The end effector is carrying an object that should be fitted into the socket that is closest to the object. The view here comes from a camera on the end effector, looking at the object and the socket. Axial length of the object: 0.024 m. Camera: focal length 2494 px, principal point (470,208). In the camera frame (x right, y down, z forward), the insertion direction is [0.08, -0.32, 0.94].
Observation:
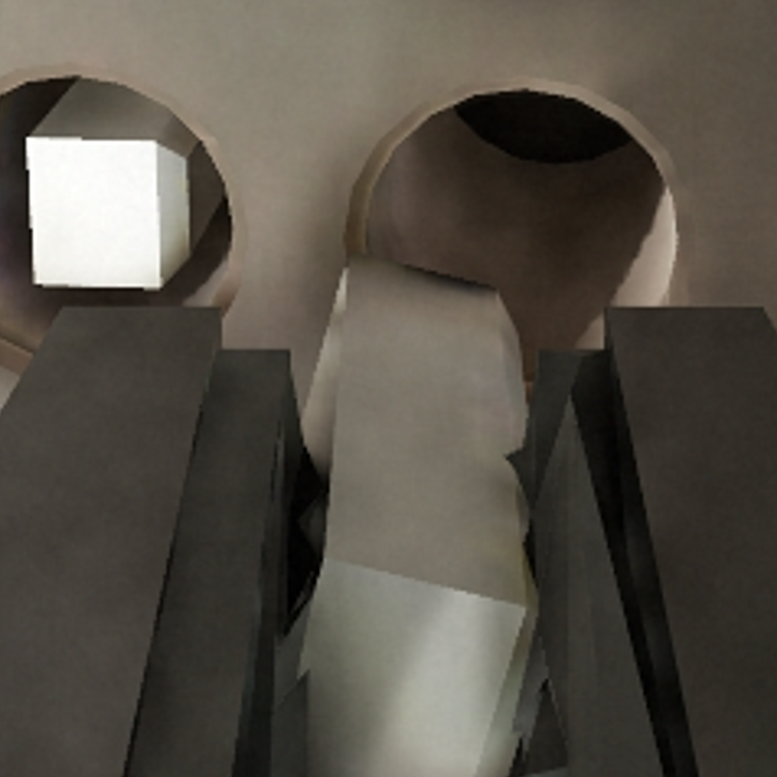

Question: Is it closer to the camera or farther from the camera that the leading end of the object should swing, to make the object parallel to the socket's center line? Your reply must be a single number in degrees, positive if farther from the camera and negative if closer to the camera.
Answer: -3

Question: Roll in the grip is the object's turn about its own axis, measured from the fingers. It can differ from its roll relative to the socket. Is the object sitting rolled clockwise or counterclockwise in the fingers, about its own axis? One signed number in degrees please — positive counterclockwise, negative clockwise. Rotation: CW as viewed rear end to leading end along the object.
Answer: -15
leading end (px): (413,355)
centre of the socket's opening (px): (519,244)
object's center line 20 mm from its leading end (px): (412,629)
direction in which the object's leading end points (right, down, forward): [-0.02, -0.29, 0.96]
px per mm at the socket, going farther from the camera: 25.0
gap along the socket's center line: 12 mm
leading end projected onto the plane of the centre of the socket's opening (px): (446,234)
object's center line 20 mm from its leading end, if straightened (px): (334,649)
